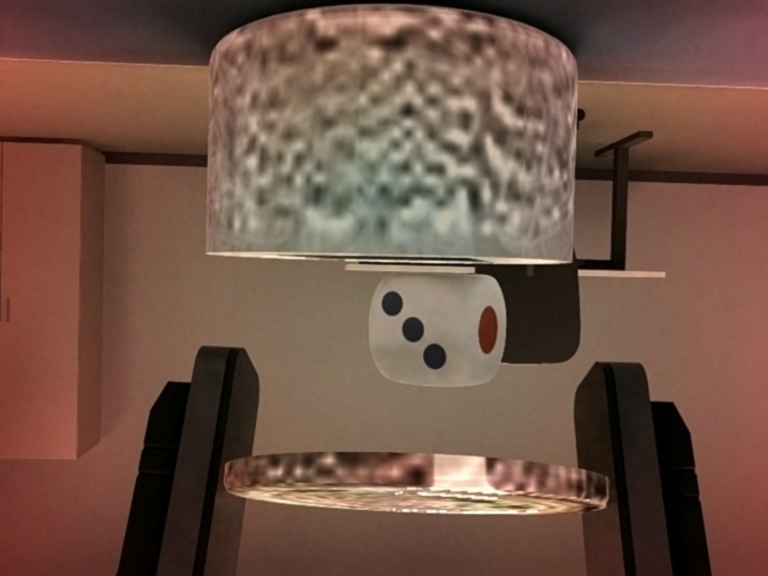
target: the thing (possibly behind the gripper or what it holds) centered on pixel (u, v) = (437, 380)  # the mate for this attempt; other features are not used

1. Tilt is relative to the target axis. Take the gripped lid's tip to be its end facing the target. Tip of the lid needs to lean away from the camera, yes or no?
No
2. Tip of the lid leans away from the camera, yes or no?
Yes
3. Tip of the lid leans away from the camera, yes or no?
Yes
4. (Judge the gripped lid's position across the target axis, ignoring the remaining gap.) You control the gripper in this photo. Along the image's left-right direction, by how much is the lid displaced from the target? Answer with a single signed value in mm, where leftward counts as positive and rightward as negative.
+3 mm
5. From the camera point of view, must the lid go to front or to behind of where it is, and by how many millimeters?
To behind, 3 mm
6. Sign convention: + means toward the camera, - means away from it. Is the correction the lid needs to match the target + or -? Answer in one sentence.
The correction is -.
